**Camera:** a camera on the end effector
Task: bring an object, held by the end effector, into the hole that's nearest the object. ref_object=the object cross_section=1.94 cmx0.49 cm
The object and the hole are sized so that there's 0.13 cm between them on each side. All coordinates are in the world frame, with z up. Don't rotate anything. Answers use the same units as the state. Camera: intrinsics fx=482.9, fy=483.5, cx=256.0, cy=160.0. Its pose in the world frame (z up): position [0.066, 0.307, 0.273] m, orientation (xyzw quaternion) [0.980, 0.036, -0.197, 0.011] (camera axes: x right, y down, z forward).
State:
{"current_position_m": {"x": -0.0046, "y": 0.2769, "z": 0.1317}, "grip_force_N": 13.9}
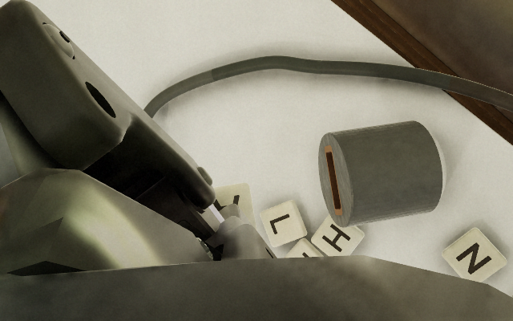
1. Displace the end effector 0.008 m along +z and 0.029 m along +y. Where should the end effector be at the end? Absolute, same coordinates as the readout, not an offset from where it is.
{"x": -0.0046, "y": 0.3059, "z": 0.1397}
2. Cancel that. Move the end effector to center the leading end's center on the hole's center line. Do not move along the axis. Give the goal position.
{"x": -0.0096, "y": 0.2814, "z": 0.1256}
